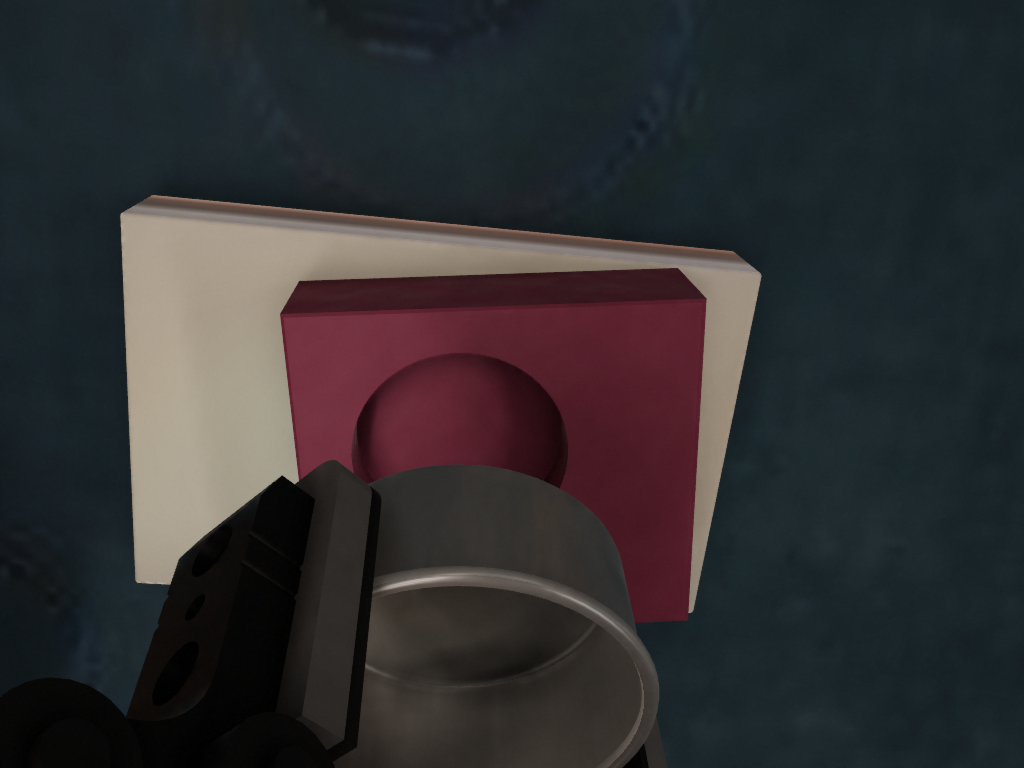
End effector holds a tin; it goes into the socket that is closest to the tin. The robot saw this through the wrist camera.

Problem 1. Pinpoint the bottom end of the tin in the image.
(460, 583)

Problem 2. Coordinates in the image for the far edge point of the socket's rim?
(462, 549)

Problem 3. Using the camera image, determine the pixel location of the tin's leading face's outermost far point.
(463, 685)

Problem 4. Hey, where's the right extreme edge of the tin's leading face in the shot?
(621, 581)

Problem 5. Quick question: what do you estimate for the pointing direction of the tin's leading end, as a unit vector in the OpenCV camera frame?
[-0.03, -0.58, 0.81]

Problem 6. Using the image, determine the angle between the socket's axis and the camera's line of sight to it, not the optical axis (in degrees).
25°

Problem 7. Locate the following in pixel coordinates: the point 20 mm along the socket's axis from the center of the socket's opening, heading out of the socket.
(461, 496)

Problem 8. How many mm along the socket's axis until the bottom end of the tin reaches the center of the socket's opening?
78.3 mm

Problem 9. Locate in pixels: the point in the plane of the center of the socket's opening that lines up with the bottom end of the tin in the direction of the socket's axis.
(456, 387)

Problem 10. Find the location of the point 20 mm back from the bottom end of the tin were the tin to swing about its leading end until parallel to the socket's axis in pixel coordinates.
(461, 673)

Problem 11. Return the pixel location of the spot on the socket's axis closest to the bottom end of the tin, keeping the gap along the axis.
(466, 678)

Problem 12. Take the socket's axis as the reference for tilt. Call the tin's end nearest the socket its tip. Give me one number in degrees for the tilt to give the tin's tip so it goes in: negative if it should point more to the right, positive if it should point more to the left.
+2°

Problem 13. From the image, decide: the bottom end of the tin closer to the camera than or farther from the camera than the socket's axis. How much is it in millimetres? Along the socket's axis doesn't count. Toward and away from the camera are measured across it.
Closer, 16.7 mm

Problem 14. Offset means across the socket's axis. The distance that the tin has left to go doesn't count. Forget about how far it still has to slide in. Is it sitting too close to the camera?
Yes

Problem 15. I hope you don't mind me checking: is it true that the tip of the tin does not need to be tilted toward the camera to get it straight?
Yes

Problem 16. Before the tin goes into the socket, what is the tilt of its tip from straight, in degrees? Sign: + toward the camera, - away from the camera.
+15°
